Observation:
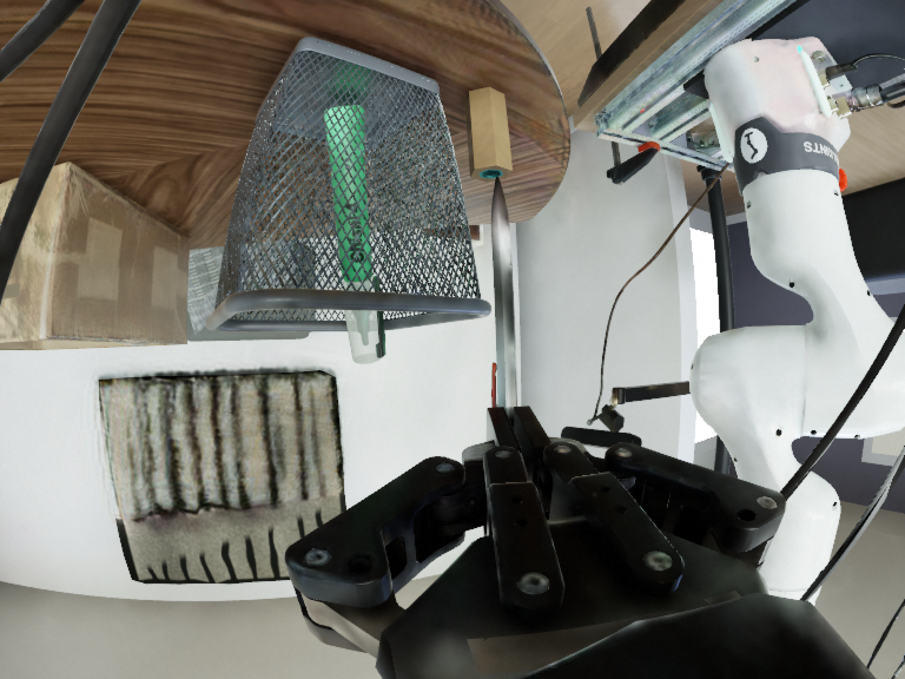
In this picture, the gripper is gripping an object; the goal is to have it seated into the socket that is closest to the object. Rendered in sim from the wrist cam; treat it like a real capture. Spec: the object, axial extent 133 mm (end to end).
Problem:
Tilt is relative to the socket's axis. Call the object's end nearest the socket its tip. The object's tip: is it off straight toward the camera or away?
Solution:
Away, by 6°.
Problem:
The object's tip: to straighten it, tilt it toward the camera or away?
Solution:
Toward, by 6°.
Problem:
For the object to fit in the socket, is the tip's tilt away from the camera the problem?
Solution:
Yes
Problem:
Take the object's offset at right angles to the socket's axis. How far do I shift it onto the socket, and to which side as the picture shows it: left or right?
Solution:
2.8 mm to the left
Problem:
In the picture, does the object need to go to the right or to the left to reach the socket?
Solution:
It needs to go to the left.
